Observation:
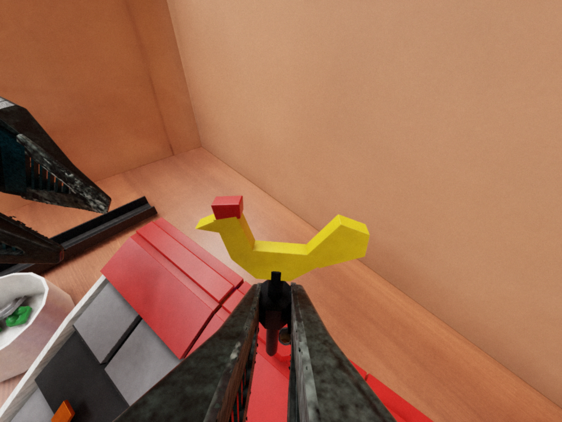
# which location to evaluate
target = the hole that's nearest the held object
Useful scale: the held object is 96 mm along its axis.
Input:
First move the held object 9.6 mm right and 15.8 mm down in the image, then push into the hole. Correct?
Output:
Not yet. That move goes the wrong way. Swing the held object's tail end 9 deg down in the image, pivoting on its bottom. Shift the held object 9.6 mm right and 15.8 mm up in the image. Then push it straight in.
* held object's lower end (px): (271, 354)
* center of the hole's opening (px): (285, 336)
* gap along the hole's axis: 25.9 mm
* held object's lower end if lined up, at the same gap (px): (288, 322)
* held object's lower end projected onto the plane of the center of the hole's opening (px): (270, 364)
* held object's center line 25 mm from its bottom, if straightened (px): (272, 340)
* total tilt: 9 deg
